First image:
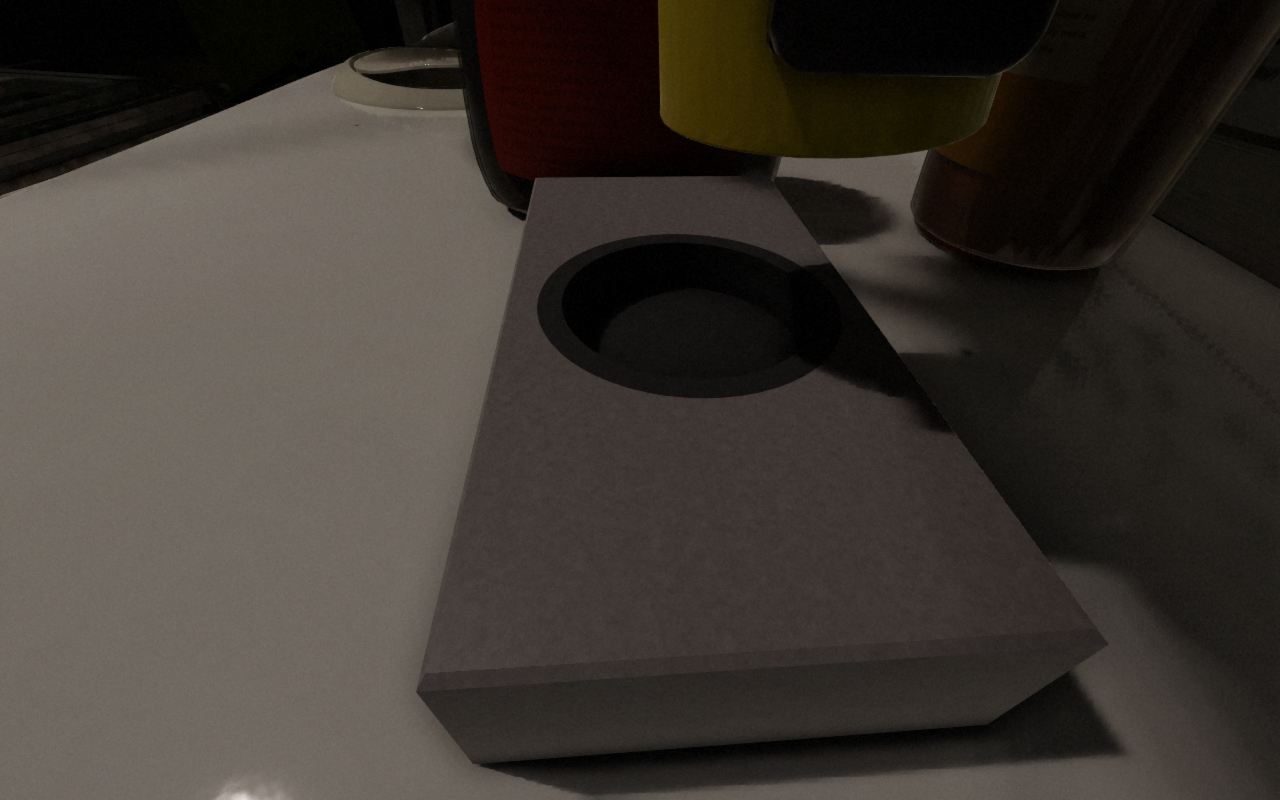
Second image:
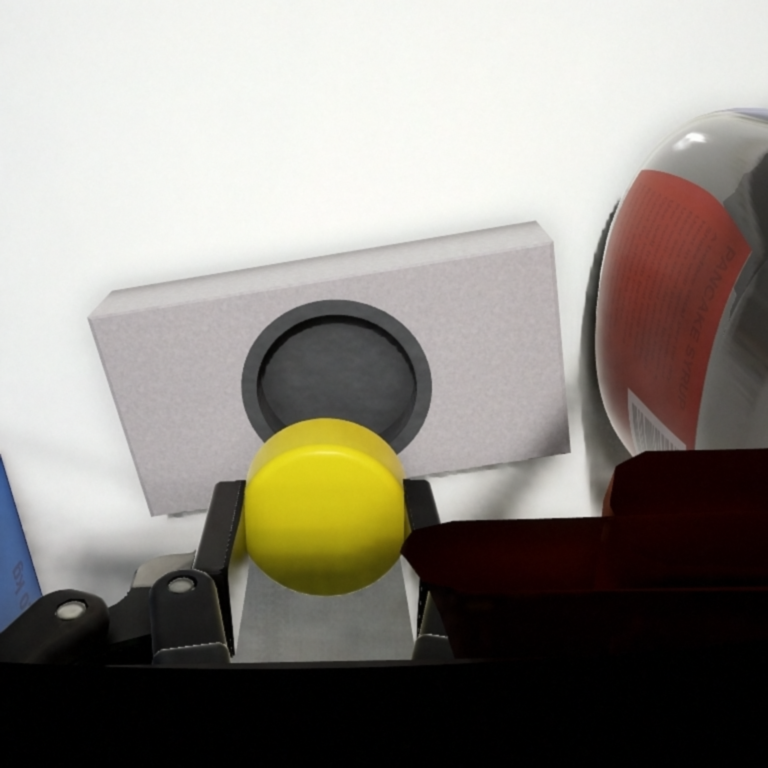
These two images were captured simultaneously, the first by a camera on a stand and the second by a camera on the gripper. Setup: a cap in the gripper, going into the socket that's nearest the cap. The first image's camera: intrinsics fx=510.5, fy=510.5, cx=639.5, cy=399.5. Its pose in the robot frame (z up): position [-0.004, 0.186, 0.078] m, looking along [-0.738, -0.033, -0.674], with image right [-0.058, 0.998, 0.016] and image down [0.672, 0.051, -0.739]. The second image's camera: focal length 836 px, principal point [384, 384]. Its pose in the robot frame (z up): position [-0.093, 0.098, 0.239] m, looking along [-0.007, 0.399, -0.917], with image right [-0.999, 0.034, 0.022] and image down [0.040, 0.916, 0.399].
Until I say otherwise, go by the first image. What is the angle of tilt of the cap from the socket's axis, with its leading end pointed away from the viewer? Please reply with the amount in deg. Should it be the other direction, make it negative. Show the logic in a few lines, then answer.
If it were straight, the cap would be seen about 78° from end-on
It's seen about 77° from end-on
Its tail end leans 78 - 77 = 1° toward the viewer, so its leading end points away from the viewer
Final answer: 1
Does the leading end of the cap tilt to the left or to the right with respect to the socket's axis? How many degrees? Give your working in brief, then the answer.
Leading end at [812, 109]
10 mm back along its center line: [827, 13]
If it were straight, that would be at [833, 13]
The difference has a component of 5.5 px to the left
At about 8.82 px/mm, that's 5.5 / 8.82 = 0.6 mm
Its tail end leans asin(0.6 / 10) = 3° that way, so its leading end points to the right
Final answer: 3° right
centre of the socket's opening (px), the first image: [687, 298]
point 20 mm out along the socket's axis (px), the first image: [697, 180]
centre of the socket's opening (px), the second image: [336, 390]
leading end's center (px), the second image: [326, 492]
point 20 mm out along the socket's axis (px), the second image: [334, 422]
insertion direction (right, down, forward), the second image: [-0.02, -0.40, 0.92]
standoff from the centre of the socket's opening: 30.4 mm
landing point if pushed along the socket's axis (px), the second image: [331, 436]
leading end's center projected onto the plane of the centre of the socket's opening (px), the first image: [769, 309]
